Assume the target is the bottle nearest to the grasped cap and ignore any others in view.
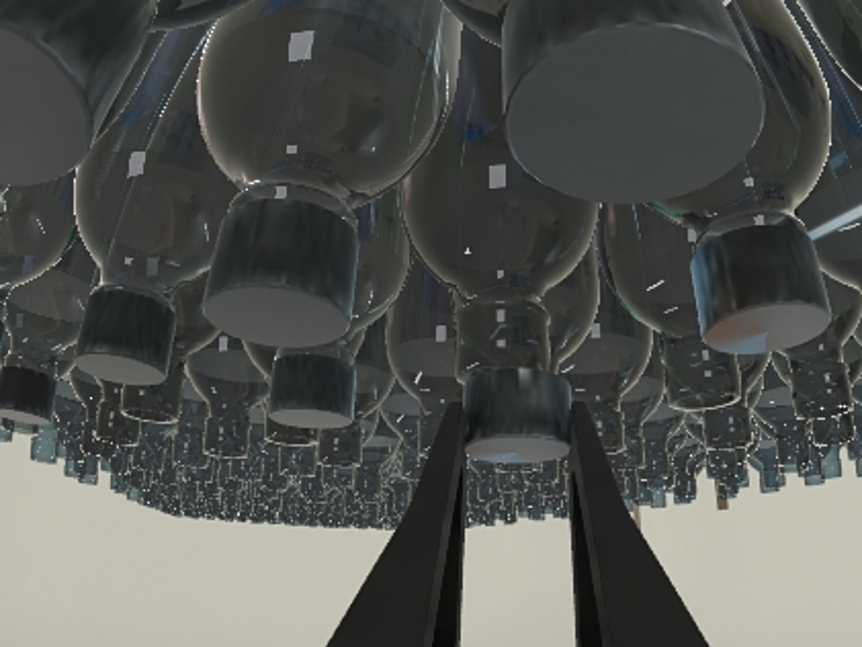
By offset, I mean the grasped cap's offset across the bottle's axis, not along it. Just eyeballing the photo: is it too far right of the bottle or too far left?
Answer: It's too far right.
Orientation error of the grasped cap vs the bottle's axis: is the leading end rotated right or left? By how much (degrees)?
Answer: Right, 1.0°
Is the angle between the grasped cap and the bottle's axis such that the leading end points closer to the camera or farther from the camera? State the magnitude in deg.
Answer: Farther, 4.5°
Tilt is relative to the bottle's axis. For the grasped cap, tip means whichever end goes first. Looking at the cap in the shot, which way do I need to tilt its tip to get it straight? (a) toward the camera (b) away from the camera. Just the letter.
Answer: a
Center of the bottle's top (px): (502, 378)
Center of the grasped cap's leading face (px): (517, 388)
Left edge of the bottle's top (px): (455, 379)
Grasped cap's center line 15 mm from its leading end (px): (517, 444)
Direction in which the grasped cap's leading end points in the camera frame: [0.00, -0.94, 0.33]
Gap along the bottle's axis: 2 mm
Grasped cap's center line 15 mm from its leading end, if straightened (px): (518, 445)
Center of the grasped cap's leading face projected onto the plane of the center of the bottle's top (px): (516, 380)
